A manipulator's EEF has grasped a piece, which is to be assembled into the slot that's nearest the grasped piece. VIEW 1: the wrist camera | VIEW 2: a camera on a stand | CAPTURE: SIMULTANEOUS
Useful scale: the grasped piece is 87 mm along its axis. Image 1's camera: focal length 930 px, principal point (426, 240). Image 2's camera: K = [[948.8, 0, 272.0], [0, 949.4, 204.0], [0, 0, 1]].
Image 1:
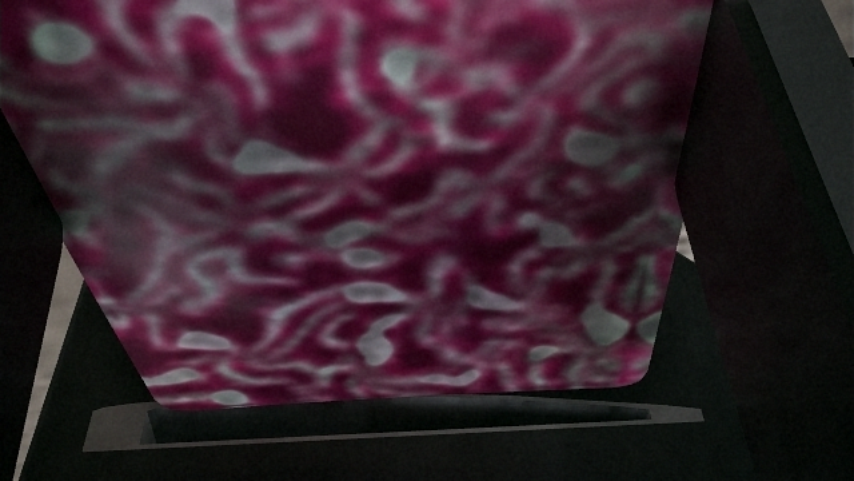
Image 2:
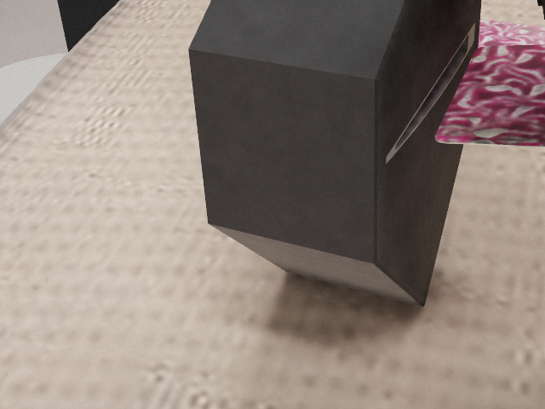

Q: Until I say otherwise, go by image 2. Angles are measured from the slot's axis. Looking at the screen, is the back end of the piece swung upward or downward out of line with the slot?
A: upward
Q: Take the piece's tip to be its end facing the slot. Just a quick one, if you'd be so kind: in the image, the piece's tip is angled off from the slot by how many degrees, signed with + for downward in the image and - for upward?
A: +8°
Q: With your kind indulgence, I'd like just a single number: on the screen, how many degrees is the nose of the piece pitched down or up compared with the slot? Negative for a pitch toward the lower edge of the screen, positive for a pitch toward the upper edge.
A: -8°
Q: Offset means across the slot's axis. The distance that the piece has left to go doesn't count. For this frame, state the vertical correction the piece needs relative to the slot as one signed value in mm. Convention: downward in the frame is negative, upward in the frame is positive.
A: -2.0 mm
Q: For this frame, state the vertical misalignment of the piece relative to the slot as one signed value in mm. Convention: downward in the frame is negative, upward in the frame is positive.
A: +2.0 mm
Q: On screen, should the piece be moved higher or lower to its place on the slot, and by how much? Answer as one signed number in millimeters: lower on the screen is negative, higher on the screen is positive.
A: -2.0 mm
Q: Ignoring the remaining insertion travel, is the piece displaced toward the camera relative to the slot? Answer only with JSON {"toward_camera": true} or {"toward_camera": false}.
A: {"toward_camera": true}
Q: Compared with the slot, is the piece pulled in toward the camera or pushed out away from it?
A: Pulled in
